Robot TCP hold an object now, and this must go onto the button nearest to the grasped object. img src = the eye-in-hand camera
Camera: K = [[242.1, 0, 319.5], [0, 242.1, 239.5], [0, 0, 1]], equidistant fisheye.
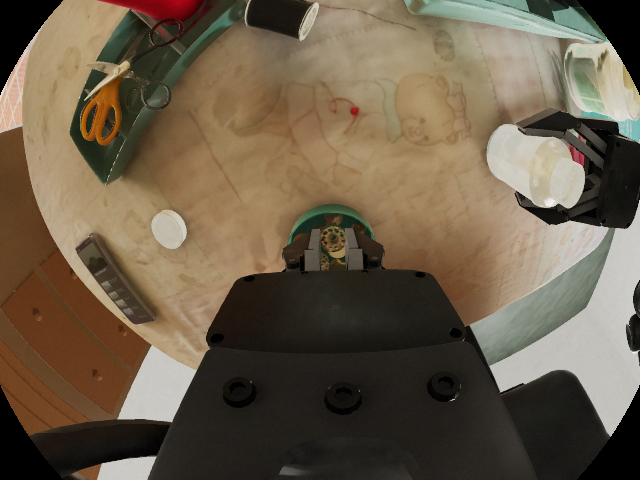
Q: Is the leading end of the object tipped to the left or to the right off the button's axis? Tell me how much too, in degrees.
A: 0°
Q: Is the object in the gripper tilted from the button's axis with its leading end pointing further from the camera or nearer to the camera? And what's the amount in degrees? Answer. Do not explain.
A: 15° further
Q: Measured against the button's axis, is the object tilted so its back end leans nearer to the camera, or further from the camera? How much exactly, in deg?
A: 15° nearer
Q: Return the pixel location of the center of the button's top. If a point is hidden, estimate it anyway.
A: (333, 218)
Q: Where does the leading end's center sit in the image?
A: (332, 236)
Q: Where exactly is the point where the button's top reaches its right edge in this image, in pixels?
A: (343, 217)
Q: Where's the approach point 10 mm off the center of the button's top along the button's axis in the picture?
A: (333, 223)
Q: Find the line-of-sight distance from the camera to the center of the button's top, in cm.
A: 22.3 cm
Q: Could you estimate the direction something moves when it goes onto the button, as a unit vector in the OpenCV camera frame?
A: [0.01, -0.51, 0.86]
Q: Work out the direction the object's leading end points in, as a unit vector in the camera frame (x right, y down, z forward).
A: [0.04, -0.26, 0.96]
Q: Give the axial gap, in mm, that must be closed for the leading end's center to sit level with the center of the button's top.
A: 33.9 mm
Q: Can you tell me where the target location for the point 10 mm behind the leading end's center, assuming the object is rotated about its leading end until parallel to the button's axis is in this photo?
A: (332, 242)
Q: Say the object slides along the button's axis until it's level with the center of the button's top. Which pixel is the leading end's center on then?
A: (331, 217)
